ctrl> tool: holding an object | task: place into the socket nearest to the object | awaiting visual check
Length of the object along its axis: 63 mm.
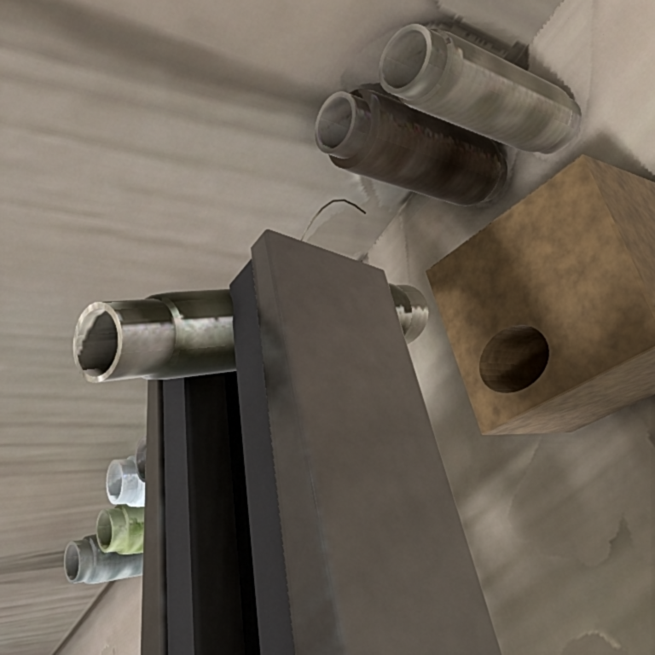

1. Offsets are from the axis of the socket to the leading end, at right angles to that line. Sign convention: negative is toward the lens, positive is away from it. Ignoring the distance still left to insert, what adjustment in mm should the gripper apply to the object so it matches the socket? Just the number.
-6

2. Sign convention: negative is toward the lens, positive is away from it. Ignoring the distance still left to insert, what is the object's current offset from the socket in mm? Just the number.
6

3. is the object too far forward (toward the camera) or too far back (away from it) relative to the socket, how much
too far back, 6 mm

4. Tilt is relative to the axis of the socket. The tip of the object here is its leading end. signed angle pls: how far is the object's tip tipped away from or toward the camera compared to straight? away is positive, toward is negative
+4.2°

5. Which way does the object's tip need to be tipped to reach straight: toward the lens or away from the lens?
Toward the lens, by 4.2°.

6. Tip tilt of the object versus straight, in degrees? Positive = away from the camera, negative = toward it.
+4.2°

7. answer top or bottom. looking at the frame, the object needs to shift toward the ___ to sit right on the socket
bottom

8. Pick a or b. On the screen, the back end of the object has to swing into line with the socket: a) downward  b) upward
b
